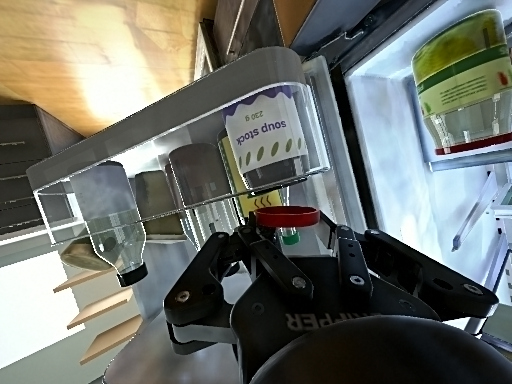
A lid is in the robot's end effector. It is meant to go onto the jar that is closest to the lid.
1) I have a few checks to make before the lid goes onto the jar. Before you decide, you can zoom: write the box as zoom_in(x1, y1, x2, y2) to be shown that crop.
zoom_in(220, 120, 350, 250)
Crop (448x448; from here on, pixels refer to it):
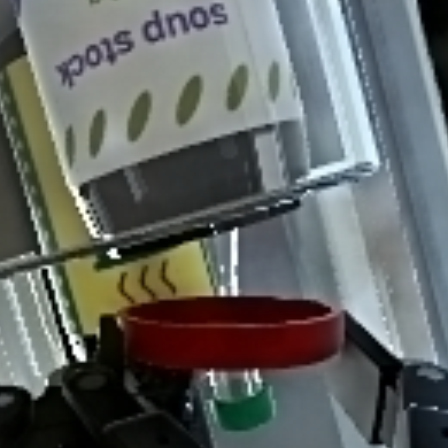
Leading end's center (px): (225, 308)
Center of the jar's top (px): (204, 231)
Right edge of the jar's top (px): (304, 204)
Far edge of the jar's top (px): (203, 225)
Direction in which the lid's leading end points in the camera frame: [-0.03, -1.00, -0.02]
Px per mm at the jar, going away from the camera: 0.2
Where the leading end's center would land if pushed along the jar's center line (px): (204, 231)
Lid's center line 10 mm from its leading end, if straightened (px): (233, 340)
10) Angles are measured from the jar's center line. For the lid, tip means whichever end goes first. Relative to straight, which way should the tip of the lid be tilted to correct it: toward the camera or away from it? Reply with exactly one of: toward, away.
toward
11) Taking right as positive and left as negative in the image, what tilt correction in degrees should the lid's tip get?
-13°
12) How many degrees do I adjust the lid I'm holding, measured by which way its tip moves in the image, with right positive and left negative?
-13°
